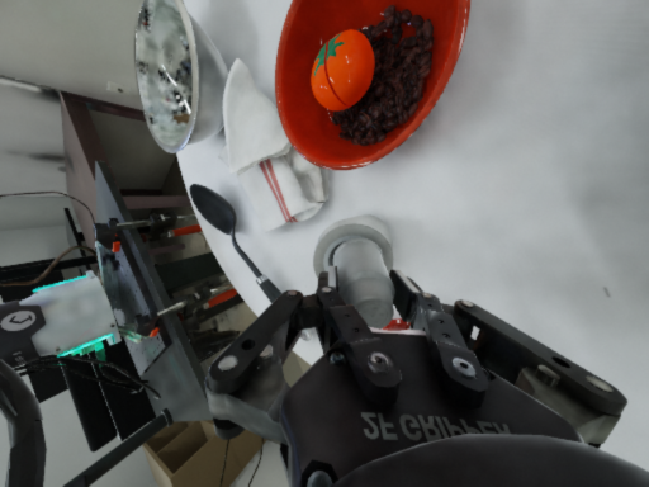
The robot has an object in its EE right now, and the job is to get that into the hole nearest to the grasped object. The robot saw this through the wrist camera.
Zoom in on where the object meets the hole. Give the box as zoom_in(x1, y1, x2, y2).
zoom_in(300, 190, 440, 330)
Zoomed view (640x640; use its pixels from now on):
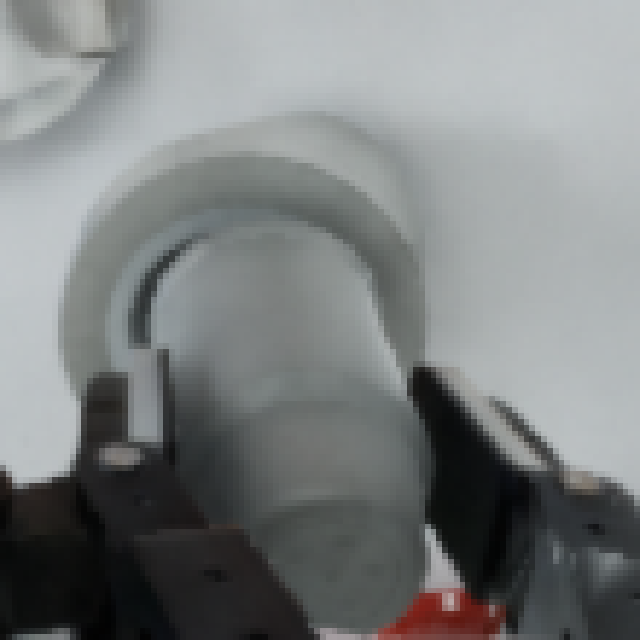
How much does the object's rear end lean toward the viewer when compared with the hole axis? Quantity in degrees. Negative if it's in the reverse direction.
-6.3
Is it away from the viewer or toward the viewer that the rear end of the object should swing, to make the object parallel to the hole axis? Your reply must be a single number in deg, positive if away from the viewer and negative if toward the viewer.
-6.3
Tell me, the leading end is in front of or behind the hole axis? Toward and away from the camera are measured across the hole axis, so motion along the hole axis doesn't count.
In front
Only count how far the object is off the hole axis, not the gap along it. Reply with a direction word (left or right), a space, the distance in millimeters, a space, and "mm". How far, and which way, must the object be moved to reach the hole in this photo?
left 5.3 mm
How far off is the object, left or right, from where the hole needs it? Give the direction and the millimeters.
5.3 mm right
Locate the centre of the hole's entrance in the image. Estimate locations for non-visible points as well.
[239, 334]
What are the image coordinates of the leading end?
[263, 319]
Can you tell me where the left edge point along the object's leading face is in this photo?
[152, 341]
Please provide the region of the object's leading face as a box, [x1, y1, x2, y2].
[150, 215, 378, 413]
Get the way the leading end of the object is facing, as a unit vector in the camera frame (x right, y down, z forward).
[0.03, -0.41, 0.91]
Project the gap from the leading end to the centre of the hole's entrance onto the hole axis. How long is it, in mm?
Hard to tell at this size: roughly 0 to 10 mm. A closer look would settle it.
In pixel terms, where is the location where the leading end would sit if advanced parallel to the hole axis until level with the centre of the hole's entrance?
[262, 314]
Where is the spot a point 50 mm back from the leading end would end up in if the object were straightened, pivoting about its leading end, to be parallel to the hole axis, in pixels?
[295, 446]
